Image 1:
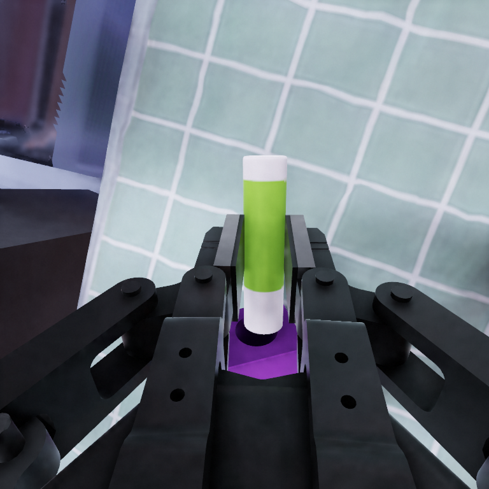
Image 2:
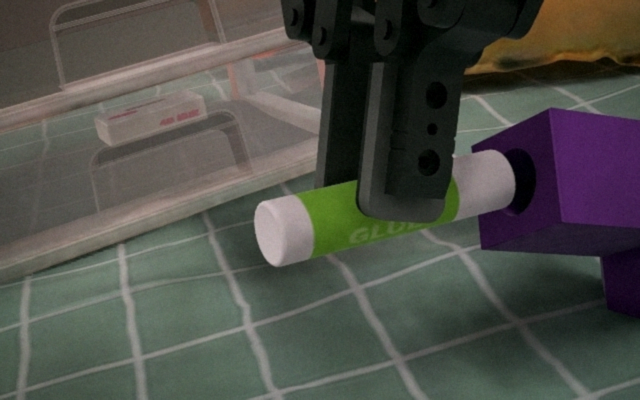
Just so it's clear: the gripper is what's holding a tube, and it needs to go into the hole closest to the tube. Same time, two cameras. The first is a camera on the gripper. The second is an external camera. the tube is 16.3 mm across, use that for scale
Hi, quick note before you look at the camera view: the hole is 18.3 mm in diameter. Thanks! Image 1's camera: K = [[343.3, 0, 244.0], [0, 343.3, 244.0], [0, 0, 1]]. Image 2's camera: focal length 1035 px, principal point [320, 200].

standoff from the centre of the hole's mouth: 3.3 mm
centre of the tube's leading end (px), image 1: [263, 325]
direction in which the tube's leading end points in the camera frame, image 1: [0.01, 0.96, 0.28]
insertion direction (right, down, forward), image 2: [0.88, 0.07, 0.47]
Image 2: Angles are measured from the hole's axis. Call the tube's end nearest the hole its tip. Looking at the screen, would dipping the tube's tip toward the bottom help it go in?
Yes
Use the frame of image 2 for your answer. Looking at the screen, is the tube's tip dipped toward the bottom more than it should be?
No
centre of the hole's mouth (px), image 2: [514, 181]
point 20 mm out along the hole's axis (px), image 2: [453, 175]
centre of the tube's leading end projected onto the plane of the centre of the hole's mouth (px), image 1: [263, 330]
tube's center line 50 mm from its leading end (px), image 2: [338, 217]
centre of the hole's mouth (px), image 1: [256, 329]
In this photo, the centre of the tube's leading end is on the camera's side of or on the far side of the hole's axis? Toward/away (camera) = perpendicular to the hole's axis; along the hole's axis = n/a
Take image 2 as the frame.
far side
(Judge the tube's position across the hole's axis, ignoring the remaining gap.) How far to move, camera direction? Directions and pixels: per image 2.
3.0 mm toward the camera.
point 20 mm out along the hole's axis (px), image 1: [256, 294]
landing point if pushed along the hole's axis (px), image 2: [507, 179]
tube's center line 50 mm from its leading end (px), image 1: [264, 208]
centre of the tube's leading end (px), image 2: [497, 178]
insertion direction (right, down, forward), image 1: [0.02, 0.85, 0.53]
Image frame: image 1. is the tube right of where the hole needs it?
yes
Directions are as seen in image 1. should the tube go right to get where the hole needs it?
no
